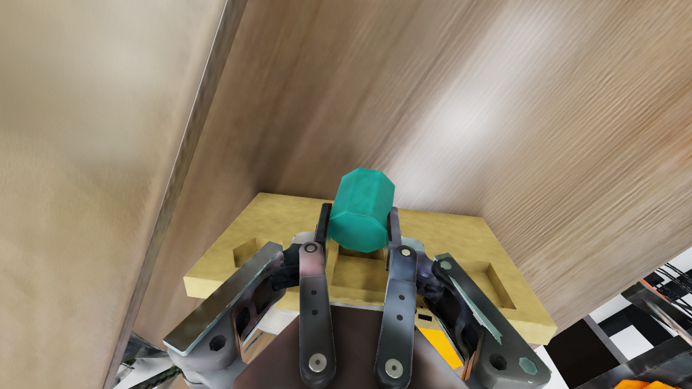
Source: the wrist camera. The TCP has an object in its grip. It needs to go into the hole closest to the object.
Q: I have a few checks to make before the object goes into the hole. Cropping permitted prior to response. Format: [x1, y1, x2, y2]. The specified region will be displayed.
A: [240, 140, 450, 350]
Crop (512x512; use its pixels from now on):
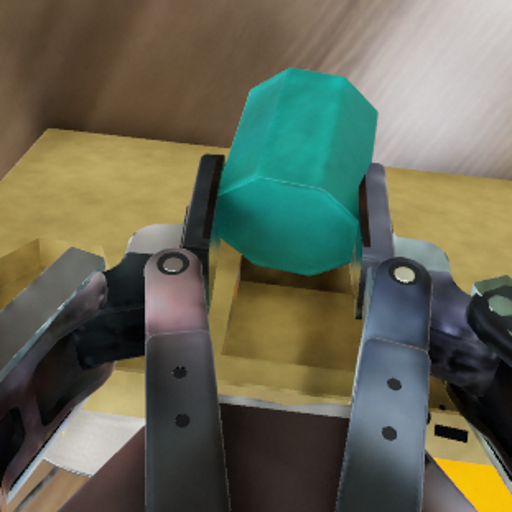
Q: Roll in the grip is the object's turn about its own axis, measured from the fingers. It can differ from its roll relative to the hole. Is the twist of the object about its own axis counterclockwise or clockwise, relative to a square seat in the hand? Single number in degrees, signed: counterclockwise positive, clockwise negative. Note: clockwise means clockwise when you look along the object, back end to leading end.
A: -8
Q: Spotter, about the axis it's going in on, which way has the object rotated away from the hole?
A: Clockwise
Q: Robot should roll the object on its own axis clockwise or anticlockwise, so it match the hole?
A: anticlockwise
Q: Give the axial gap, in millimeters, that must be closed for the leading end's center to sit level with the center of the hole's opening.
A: 20 mm
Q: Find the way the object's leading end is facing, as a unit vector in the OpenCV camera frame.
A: [-0.04, 0.69, 0.72]
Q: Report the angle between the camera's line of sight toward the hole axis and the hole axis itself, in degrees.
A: 50 deg
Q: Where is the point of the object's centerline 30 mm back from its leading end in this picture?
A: [304, 142]
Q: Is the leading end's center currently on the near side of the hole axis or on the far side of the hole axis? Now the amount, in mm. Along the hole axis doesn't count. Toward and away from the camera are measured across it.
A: far side, 17 mm
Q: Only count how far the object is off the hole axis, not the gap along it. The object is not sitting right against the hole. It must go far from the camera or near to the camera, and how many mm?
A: Near to the camera, by 17 mm.
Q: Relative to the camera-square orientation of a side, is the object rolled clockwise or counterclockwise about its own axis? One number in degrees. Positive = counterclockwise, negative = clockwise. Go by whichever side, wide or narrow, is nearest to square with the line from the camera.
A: -4
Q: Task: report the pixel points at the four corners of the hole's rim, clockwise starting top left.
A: [241, 253], [368, 268], [376, 375], [220, 354]
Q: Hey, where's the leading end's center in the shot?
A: [294, 212]
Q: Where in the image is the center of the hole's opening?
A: [301, 307]
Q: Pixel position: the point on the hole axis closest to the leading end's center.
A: [309, 248]
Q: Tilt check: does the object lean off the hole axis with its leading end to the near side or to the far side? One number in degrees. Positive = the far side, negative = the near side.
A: 20
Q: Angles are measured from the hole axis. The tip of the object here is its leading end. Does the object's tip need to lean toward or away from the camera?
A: It needs to lean toward the camera.
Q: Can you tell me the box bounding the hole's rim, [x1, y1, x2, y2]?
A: [220, 253, 376, 375]
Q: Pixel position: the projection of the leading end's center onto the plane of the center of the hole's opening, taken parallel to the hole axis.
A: [288, 268]
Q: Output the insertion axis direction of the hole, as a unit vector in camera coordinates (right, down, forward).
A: [-0.08, 0.90, 0.44]
